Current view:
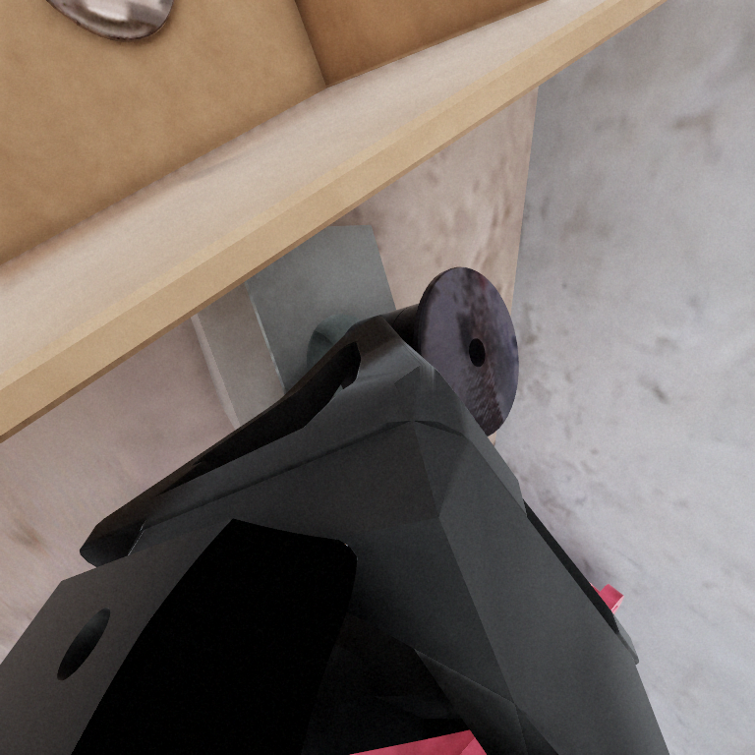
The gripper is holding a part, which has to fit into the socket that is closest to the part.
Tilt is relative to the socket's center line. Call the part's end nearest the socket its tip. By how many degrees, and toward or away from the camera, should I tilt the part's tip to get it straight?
3.8 degrees, toward the camera.
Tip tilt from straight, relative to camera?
3.8° away from the camera.
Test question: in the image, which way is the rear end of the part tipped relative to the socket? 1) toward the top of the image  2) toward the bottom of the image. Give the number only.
2
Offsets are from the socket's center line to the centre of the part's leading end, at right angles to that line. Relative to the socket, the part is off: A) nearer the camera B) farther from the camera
B
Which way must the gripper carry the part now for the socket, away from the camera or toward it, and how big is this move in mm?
Toward the camera, 5.5 mm.
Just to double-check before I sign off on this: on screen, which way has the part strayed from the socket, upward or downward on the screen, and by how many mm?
Downward, 2.6 mm
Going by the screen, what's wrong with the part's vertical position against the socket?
It's low
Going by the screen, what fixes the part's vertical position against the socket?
Bring it higher
